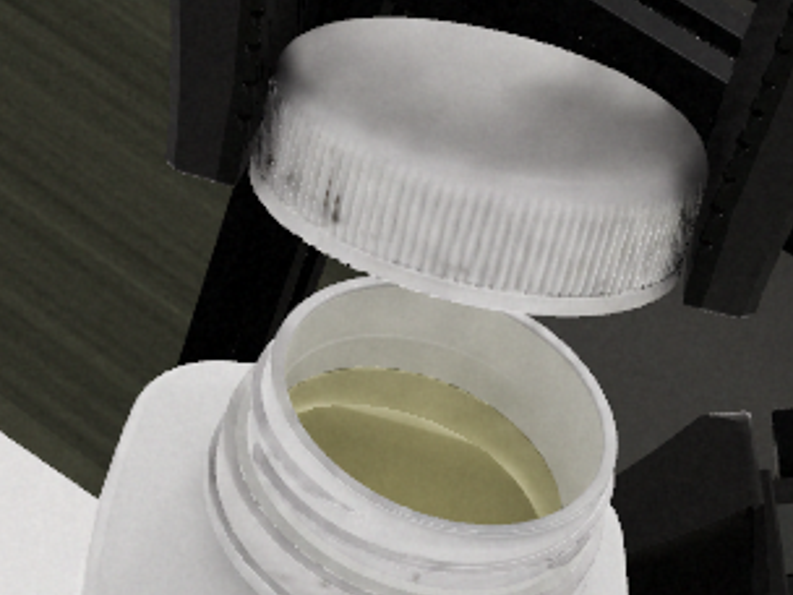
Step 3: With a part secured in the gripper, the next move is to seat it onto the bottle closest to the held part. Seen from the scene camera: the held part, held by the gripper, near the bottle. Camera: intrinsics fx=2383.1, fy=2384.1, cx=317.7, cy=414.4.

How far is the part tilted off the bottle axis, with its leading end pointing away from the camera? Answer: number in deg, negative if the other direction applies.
-15

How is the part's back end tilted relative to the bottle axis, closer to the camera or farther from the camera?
farther

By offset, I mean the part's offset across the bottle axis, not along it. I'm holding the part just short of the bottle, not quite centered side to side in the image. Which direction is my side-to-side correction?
Rightward.

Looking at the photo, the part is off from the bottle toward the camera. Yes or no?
Yes

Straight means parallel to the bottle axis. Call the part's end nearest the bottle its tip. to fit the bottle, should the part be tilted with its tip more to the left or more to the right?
left

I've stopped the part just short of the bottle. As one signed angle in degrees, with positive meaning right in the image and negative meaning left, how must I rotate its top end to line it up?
7°
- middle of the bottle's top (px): (446, 397)
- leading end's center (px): (465, 214)
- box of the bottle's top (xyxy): [270, 274, 618, 534]
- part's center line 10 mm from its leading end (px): (492, 111)
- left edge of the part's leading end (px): (254, 155)
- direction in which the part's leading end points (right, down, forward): [-0.20, 0.87, 0.46]
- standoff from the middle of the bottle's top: 0.0232 m
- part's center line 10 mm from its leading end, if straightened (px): (500, 127)
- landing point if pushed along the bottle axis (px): (392, 394)
